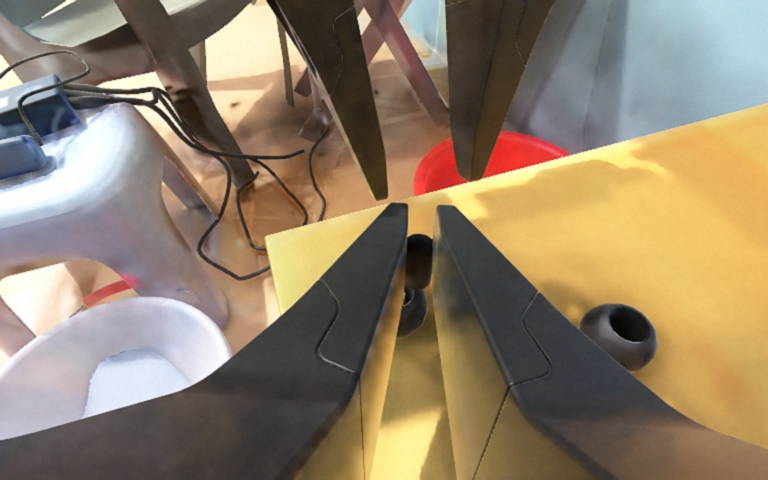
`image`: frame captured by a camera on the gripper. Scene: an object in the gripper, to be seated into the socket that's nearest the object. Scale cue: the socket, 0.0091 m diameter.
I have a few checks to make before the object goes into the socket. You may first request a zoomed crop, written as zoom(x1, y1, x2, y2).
zoom(340, 210, 480, 350)
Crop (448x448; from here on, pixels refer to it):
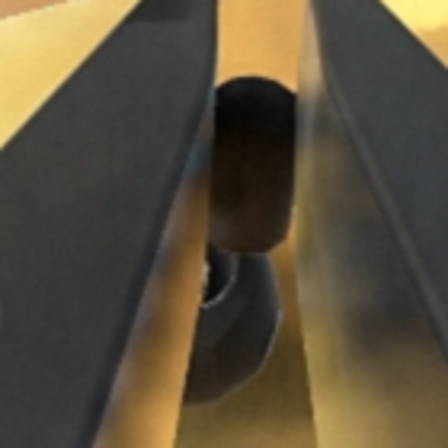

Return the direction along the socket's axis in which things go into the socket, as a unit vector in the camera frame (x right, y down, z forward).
[0.01, 0.63, 0.78]

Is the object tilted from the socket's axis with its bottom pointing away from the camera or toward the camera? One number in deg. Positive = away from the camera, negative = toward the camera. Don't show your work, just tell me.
-11

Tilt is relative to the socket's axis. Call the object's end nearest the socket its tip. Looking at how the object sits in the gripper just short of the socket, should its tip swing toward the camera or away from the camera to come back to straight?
Its tip should swing 11° away from the camera.

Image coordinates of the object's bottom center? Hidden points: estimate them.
[243, 223]

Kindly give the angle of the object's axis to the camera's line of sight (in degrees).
44

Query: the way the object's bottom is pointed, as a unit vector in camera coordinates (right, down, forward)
[-0.01, 0.76, 0.65]

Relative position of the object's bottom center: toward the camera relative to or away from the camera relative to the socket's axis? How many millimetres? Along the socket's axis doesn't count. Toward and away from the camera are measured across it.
1.5 mm away

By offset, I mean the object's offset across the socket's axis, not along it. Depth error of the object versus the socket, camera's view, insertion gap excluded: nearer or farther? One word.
farther

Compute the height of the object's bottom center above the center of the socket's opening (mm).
3.7

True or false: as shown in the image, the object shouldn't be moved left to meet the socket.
False

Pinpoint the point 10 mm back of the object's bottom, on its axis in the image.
[251, 131]

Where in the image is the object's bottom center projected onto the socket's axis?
[179, 235]

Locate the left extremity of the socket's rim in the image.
[123, 256]

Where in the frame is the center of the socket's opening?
[179, 259]

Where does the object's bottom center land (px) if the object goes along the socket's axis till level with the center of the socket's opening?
[241, 248]
